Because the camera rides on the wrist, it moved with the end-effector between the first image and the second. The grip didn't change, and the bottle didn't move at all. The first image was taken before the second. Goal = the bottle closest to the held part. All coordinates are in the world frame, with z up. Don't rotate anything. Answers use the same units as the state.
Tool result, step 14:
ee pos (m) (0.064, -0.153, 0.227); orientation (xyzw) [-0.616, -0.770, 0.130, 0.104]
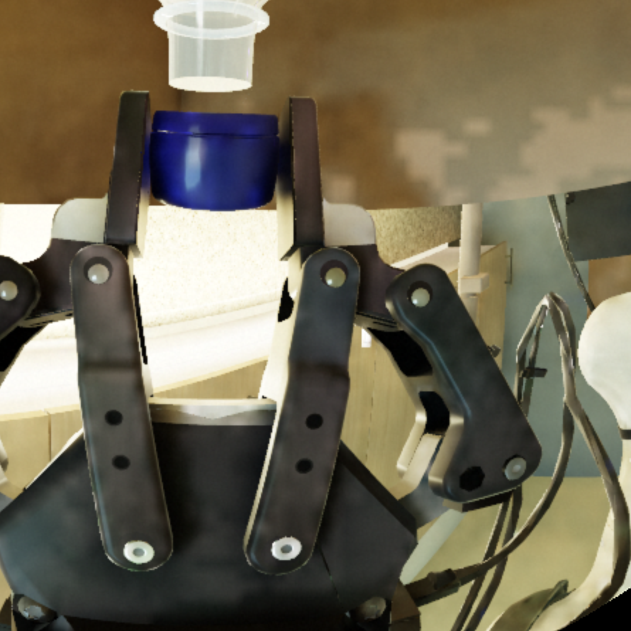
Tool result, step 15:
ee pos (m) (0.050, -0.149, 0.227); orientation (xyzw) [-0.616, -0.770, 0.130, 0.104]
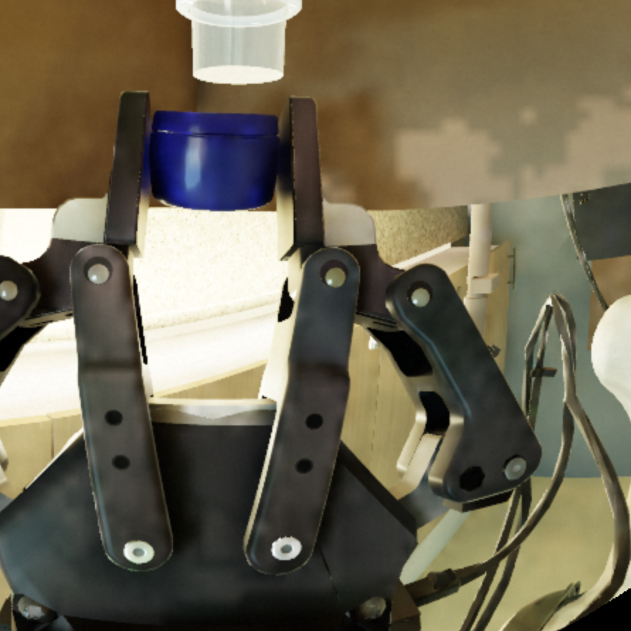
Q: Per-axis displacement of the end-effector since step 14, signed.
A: (-0.014, 0.004, 0.000)
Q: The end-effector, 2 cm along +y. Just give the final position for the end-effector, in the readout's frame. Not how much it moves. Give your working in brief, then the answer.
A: Now at (0.050, -0.149, 0.227)
Move by (0.000, 0.020, 0.000)
x: 0.050 + 0.000 = 0.050
y: -0.149 + 0.020 = -0.129
z: 0.227 + 0.000 = 0.227
Answer: (0.050, -0.129, 0.227)
